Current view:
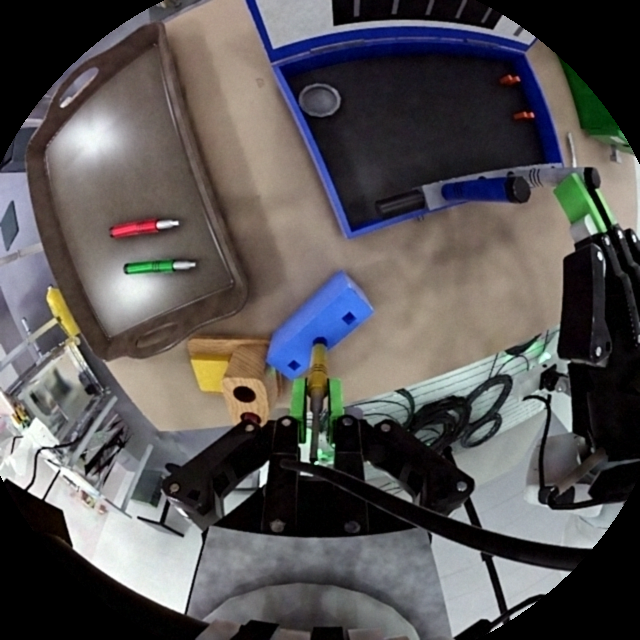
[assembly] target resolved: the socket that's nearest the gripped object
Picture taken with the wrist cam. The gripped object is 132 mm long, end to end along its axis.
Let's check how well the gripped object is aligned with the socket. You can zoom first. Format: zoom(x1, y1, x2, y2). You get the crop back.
zoom(270, 310, 370, 410)
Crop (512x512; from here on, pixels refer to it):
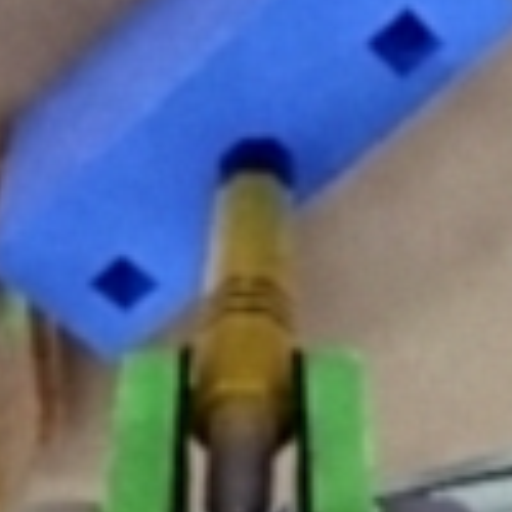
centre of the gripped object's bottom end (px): (256, 188)
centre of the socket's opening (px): (257, 170)
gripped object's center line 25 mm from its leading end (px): (252, 250)
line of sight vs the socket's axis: 32°
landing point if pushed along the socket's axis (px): (254, 171)
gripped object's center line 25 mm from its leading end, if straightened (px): (261, 272)

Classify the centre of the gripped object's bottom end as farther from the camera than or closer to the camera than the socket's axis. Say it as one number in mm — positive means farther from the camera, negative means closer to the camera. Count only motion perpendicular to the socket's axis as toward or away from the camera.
0

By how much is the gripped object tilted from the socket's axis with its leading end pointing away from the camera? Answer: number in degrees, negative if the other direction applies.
10

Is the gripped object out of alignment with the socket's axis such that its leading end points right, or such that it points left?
right

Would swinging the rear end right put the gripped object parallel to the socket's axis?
yes
